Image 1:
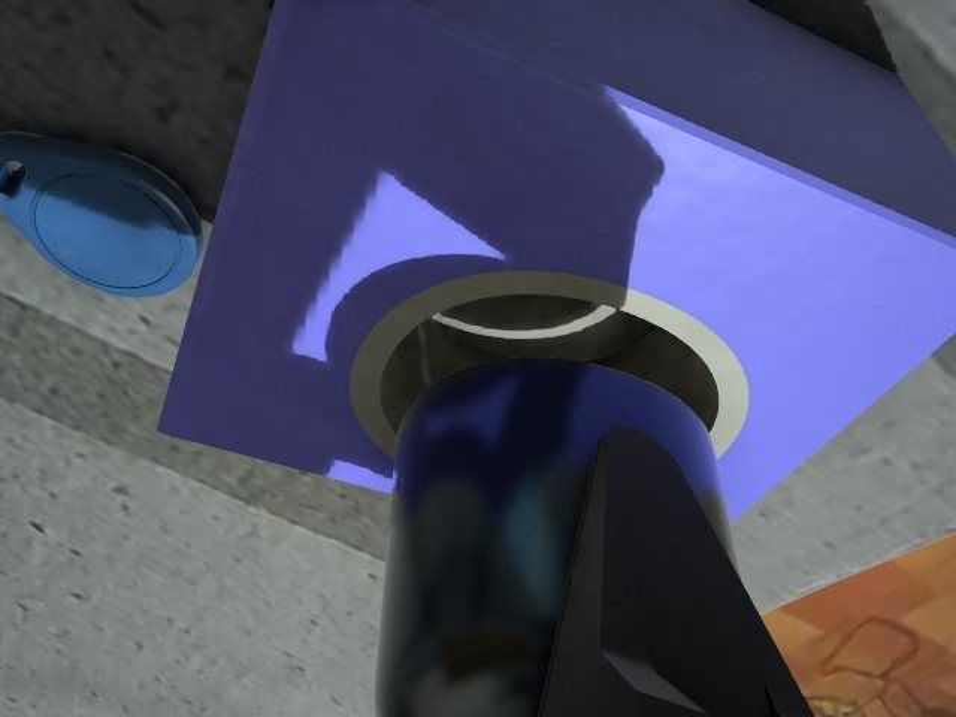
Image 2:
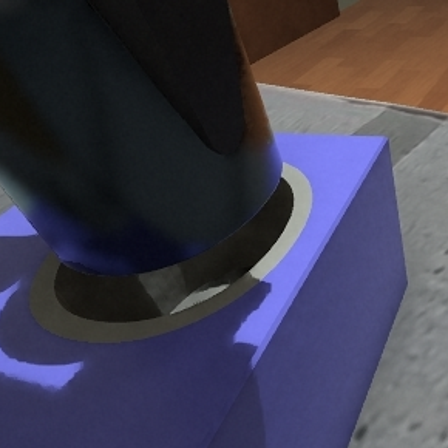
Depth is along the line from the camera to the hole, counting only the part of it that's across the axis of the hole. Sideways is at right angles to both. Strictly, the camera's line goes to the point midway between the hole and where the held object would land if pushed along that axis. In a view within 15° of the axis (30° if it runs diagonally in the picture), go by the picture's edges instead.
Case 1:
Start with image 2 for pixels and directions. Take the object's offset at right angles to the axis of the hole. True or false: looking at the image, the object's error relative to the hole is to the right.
True
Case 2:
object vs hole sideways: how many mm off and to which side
1.8 mm, right
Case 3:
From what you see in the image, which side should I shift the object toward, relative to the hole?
The left
